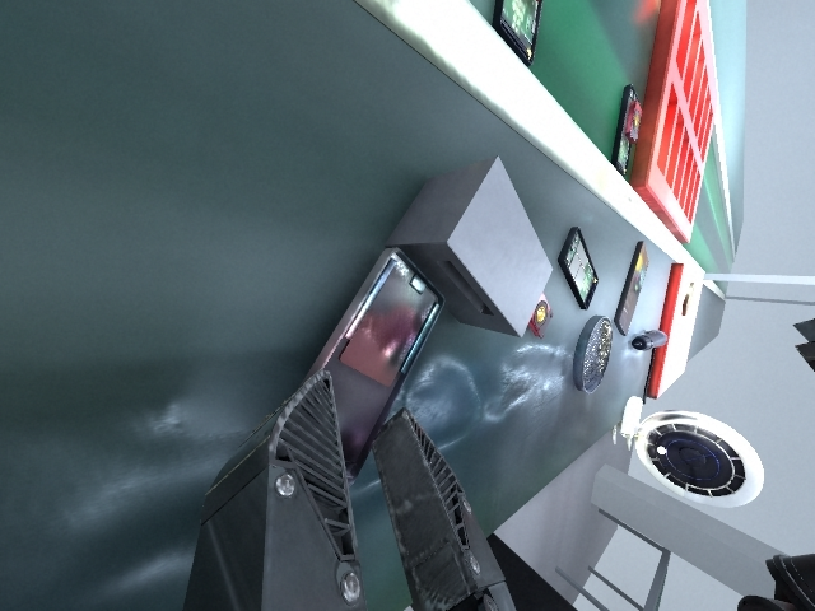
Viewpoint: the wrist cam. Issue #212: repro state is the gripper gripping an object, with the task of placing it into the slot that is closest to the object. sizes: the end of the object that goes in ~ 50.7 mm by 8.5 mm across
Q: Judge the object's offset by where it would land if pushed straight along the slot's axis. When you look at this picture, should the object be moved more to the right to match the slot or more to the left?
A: right
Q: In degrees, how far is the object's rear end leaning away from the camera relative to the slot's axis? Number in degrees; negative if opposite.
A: -1.4
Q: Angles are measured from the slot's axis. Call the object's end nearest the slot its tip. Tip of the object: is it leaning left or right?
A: Left.
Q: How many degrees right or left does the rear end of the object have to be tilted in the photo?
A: 1.7° left.
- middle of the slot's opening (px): (466, 290)
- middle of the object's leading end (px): (419, 274)
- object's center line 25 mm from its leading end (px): (398, 312)
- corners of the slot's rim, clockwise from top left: (434, 260), (449, 260), (495, 315), (480, 313)
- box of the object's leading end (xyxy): [389, 245, 445, 297]
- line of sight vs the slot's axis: 66.8°
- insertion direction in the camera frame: [0.50, -0.83, 0.25]
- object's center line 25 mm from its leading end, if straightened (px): (396, 311)
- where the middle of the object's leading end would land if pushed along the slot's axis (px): (424, 265)
